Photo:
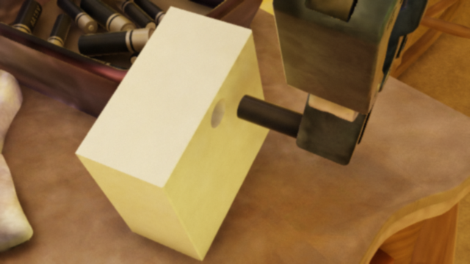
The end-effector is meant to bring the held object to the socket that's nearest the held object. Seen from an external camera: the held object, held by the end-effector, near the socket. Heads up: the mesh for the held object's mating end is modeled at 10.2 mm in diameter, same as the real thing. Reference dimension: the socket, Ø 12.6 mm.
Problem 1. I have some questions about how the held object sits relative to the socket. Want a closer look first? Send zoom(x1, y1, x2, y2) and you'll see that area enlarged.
zoom(180, 30, 320, 170)
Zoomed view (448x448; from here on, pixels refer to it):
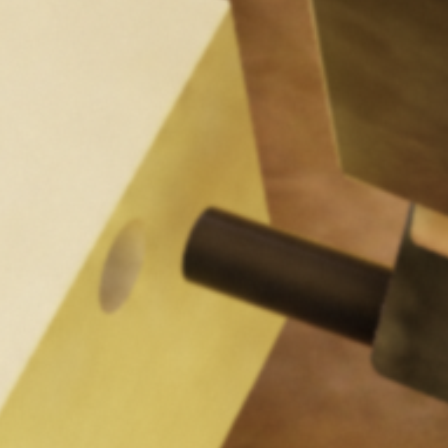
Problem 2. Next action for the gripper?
Swing the held object's back end 2.2° closer to the camera, pivoting on its leading end. Move the held object 5.8 mm down in the image and 1.4 mm closer to the camera. Then guide it straight in.
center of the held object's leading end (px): (196, 242)
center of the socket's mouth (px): (123, 266)
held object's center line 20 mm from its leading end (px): (344, 294)
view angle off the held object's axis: 72.8°
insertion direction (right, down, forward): [-0.89, -0.31, 0.33]
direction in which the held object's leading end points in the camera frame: [-0.90, -0.33, 0.29]
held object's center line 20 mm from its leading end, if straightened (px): (343, 292)
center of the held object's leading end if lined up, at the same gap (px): (178, 285)
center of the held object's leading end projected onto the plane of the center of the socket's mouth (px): (141, 224)
